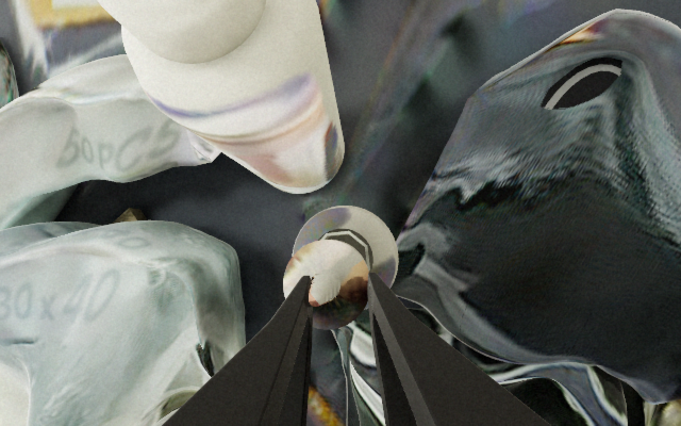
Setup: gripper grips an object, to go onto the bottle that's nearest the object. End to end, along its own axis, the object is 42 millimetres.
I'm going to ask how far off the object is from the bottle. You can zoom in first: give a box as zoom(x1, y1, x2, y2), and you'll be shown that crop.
zoom(260, 180, 430, 350)
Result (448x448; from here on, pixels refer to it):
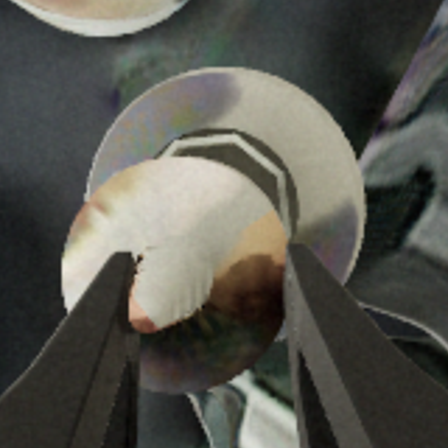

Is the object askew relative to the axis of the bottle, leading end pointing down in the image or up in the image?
Up

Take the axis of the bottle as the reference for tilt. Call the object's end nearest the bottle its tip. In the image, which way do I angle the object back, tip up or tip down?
Tip down

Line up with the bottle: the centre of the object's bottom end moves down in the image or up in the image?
Up

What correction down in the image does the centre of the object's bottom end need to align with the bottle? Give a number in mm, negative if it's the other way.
-8.0

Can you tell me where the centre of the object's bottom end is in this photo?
[184, 261]

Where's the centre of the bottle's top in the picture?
[212, 212]

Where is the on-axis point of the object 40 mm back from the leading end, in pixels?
[148, 311]

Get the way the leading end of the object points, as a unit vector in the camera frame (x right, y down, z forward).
[0.07, 0.09, 0.99]

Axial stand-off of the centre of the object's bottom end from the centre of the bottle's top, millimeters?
Unclear when looking along the axis: probably 1 to 16 mm. A look from the side would help.

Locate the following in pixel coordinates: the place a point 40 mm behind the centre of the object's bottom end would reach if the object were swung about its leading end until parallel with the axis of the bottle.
[145, 302]

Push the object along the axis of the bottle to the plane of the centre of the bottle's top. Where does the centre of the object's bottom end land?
[192, 253]
